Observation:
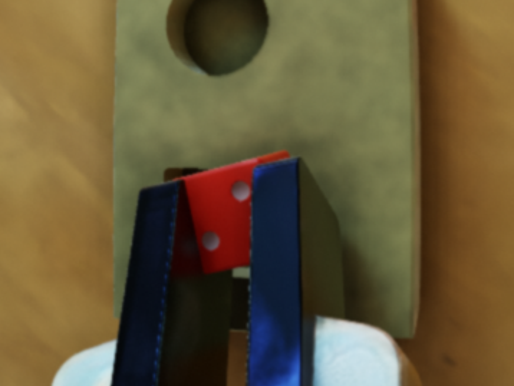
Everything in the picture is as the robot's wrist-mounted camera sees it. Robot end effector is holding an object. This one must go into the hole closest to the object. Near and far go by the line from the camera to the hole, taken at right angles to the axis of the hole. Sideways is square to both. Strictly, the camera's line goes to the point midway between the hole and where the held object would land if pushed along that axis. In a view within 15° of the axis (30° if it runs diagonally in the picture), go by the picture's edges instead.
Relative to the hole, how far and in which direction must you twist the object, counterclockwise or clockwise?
Twist it 15° clockwise.
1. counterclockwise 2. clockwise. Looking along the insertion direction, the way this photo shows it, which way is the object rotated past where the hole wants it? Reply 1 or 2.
1
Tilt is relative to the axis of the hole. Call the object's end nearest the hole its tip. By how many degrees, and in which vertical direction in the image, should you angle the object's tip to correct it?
2° down
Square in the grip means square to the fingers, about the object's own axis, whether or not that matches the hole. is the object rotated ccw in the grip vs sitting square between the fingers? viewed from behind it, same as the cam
yes
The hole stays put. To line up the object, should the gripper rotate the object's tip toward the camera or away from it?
Rotate the tip 5° away from the camera.
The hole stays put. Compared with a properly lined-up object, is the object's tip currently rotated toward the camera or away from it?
The tip is rotated 5° toward the camera.
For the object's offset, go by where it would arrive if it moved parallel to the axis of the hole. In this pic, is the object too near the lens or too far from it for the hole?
Too near
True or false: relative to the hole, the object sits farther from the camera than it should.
False
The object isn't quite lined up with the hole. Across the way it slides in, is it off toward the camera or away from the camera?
toward
